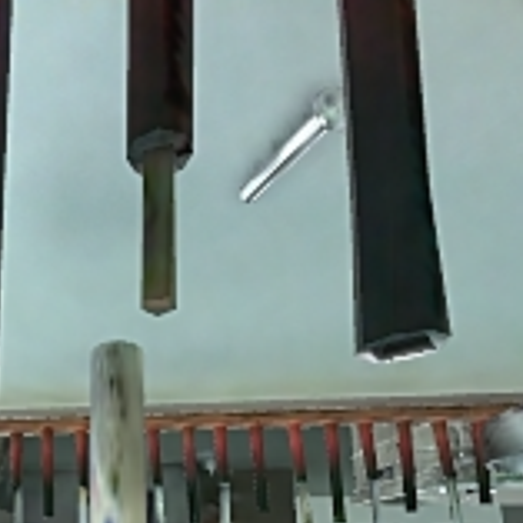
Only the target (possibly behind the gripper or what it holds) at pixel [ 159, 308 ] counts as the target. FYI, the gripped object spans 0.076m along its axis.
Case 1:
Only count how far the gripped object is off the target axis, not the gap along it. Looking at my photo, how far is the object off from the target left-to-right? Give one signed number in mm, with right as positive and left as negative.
-10 mm
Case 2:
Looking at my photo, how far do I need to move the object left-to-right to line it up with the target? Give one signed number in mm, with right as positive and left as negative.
+10 mm
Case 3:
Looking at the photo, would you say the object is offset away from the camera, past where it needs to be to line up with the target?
Yes
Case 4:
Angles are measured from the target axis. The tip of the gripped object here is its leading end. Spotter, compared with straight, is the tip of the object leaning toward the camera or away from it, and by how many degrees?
Away from the camera, 5°
